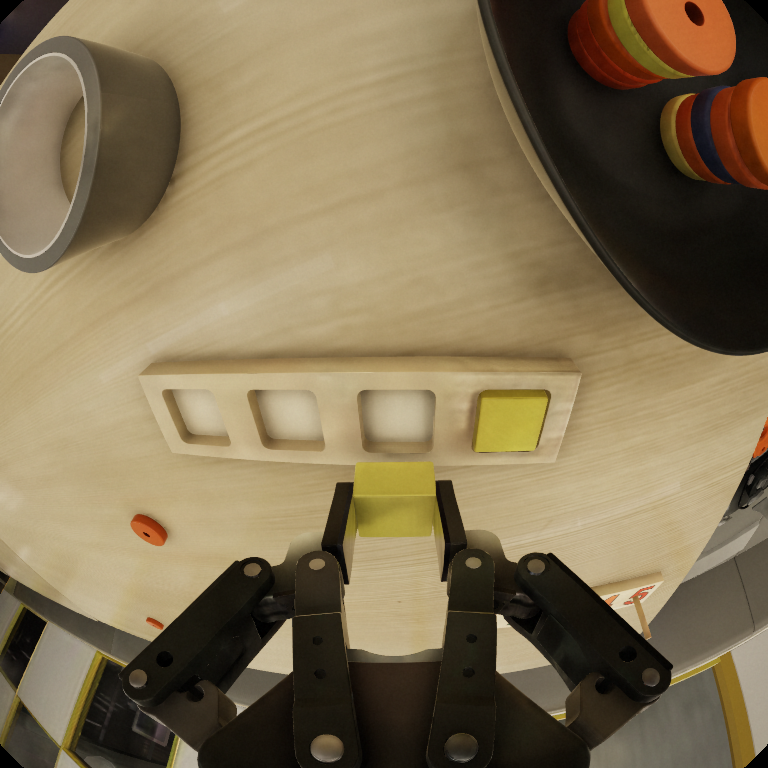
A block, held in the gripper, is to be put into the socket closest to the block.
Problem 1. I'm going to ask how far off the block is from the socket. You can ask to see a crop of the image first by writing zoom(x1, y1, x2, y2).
zoom(270, 350, 480, 560)
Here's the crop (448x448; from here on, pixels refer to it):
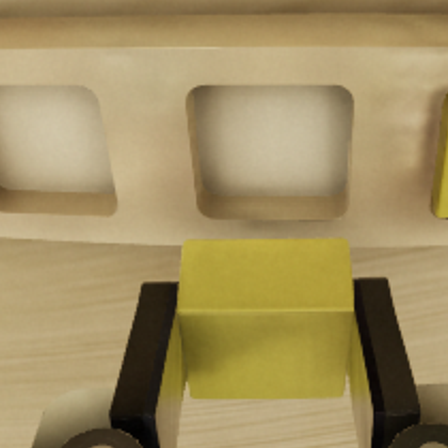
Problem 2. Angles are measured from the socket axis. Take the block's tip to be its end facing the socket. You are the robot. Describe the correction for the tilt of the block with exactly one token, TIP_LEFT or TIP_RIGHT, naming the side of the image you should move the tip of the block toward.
TIP_RIGHT
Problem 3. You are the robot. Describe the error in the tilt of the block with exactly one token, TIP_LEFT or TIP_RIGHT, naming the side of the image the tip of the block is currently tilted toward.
TIP_LEFT
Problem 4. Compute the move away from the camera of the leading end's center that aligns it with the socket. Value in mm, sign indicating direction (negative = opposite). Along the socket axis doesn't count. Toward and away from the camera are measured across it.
-14.5
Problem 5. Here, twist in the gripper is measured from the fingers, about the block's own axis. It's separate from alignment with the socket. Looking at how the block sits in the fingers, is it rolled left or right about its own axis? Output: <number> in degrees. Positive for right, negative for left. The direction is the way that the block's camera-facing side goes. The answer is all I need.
1
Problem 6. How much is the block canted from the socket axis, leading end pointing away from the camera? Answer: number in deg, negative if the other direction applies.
-3
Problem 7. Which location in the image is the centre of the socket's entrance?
(270, 157)
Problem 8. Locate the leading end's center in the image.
(266, 287)
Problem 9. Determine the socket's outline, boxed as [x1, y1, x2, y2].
[182, 84, 354, 221]
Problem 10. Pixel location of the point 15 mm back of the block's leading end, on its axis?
(266, 349)
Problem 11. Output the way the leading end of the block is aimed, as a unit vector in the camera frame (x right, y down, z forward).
[0.01, -0.59, 0.81]
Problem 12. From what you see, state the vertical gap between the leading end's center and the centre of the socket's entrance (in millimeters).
23.2 mm
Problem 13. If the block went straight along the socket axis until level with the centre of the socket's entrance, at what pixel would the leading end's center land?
(271, 208)
